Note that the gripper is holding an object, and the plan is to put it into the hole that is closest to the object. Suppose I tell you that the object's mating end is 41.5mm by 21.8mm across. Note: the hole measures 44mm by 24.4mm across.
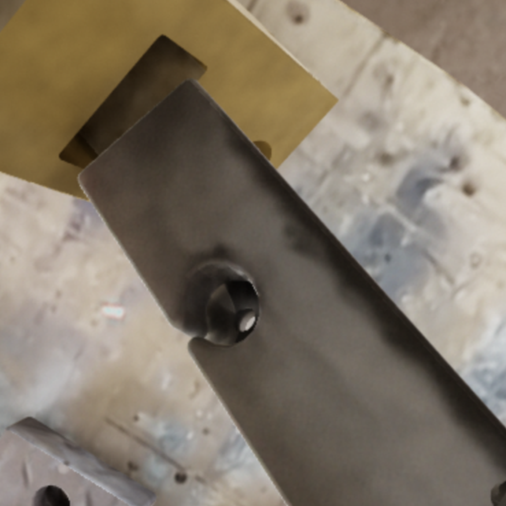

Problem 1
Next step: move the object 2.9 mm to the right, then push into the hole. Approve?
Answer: No. Swing the object's tail end 3° to the right and 11° away from the viewer, pivoting on its leading end. Roll it 8° anticlockwise, as seen from its tail end. Then make that move, and guide it straight in.

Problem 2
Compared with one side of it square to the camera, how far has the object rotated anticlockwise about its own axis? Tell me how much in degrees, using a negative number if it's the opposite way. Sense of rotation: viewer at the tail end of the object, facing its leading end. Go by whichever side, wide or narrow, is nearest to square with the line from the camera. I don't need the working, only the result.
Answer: 8
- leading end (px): (151, 145)
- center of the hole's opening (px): (135, 111)
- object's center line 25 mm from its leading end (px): (194, 200)
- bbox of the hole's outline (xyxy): [55, 33, 209, 179]
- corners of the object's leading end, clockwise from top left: (72, 175), (183, 73), (225, 117), (122, 211)
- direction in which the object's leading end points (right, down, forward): [-0.57, -0.64, 0.51]
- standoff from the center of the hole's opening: 11.6 mm
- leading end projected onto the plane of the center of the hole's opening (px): (128, 118)
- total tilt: 12°
